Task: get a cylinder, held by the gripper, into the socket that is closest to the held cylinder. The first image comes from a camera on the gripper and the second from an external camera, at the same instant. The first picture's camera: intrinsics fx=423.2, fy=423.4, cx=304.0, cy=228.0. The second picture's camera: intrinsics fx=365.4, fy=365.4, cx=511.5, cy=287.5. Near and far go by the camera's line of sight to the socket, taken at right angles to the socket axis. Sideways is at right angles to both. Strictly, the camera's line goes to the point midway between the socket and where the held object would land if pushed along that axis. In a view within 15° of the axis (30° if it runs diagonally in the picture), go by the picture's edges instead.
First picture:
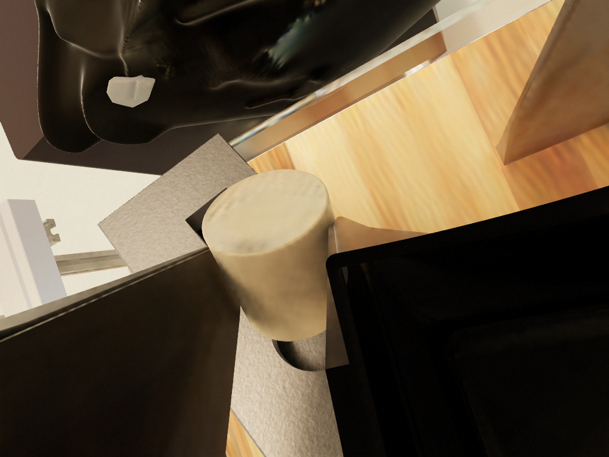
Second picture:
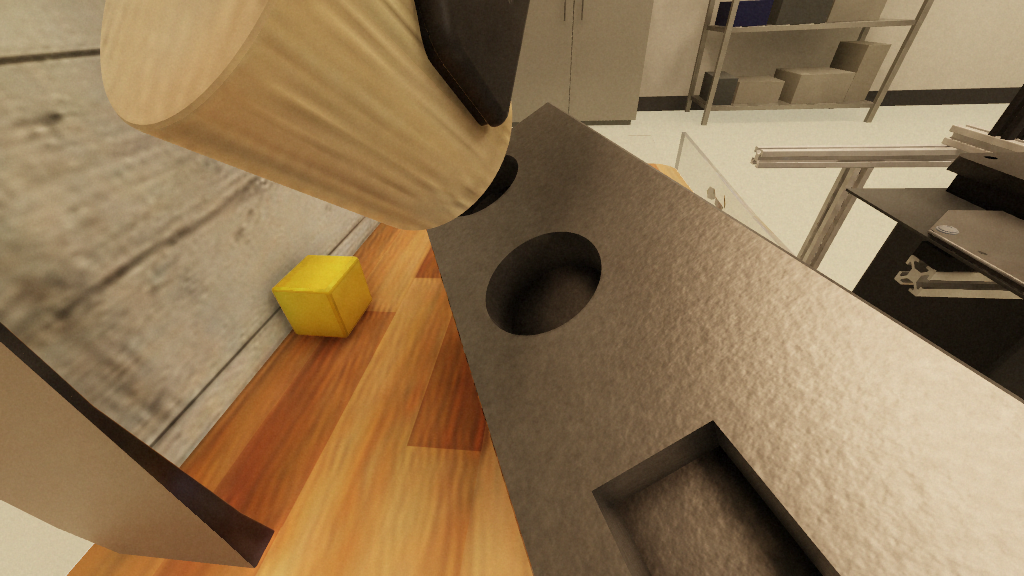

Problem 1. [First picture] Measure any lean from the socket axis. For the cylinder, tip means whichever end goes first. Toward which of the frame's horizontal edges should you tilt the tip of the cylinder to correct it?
Toward the top edge
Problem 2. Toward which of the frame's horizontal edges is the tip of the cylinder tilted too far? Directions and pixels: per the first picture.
Toward the bottom edge
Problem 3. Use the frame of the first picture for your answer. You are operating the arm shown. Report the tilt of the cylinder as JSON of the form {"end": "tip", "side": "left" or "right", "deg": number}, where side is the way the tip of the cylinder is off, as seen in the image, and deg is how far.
{"end": "tip", "side": "right", "deg": 9.2}
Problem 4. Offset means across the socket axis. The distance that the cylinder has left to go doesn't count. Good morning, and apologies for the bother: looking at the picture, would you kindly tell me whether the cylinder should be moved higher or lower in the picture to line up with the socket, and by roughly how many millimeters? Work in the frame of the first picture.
Lower, by 3 mm
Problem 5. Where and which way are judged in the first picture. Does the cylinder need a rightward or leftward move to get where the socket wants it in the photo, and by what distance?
Rightward, 1 mm
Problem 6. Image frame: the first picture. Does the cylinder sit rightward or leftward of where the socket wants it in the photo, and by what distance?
Leftward, 1 mm
